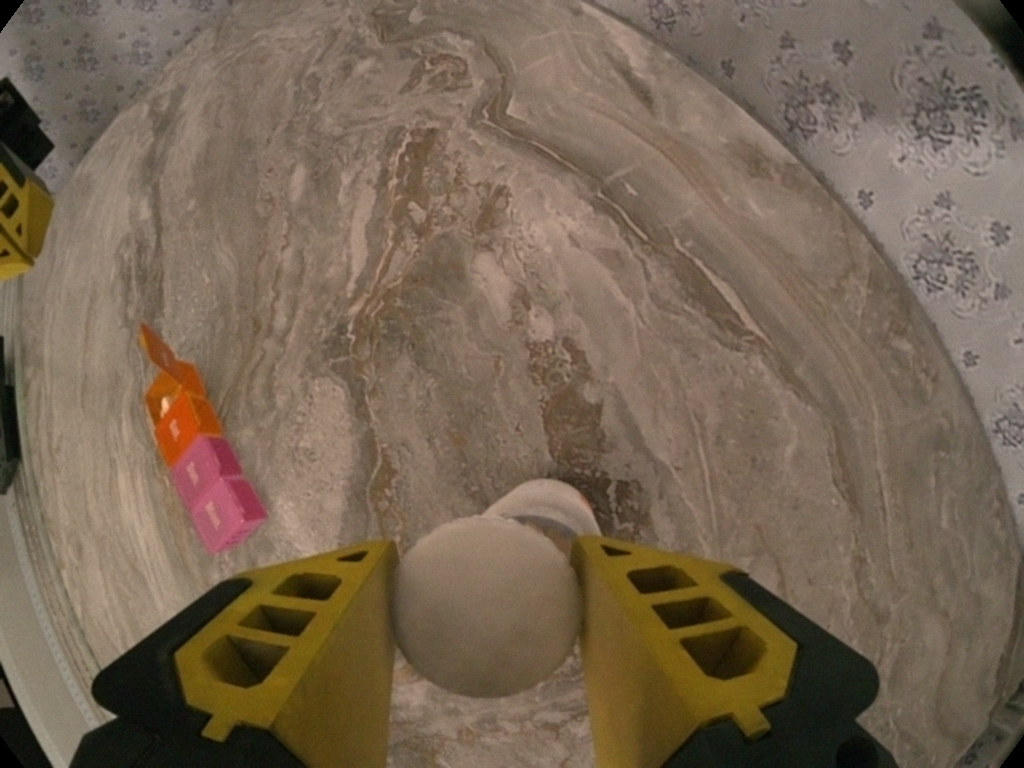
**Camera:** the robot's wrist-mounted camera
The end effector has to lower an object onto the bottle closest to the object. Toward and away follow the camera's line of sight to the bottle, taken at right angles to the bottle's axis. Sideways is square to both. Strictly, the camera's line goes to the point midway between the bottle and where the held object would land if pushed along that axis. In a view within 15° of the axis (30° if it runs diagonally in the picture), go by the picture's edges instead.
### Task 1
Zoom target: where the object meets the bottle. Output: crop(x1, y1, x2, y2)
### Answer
crop(320, 430, 650, 760)
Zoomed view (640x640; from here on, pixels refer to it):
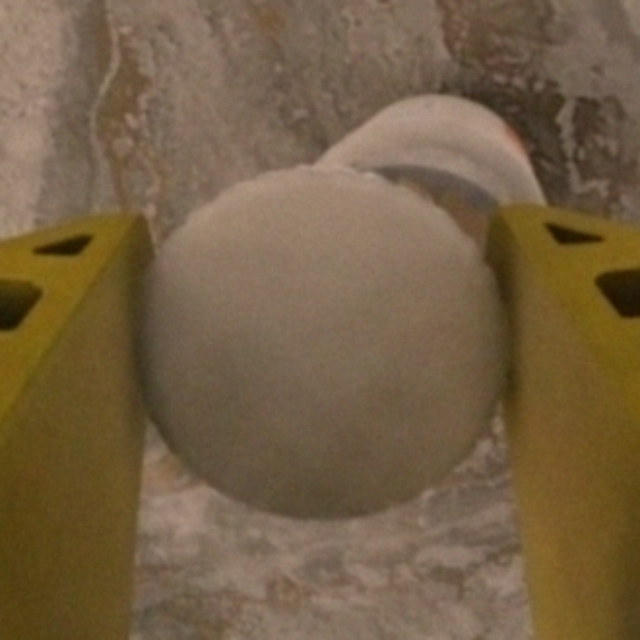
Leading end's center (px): x=320, y=327
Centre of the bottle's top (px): x=405, y=289
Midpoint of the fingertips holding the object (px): x=318, y=248
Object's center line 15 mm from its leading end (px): x=320, y=355
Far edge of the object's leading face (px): x=260, y=467
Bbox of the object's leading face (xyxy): [155, 165, 486, 478]
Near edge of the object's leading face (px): x=383, y=176
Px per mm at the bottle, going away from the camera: 6.9
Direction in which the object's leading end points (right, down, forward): [-0.05, 0.30, 0.95]
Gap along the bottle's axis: 12.1 mm
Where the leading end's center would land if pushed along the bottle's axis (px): x=337, y=298
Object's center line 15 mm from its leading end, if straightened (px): x=294, y=373
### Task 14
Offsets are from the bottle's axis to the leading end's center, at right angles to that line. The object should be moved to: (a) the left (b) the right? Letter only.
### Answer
b
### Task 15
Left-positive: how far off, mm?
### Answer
8.0 mm
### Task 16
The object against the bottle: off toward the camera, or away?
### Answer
away
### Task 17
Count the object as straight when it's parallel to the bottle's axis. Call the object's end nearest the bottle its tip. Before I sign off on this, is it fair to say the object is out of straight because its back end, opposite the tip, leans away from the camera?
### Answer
No
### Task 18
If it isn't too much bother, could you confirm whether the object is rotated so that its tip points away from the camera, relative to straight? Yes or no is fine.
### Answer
Yes
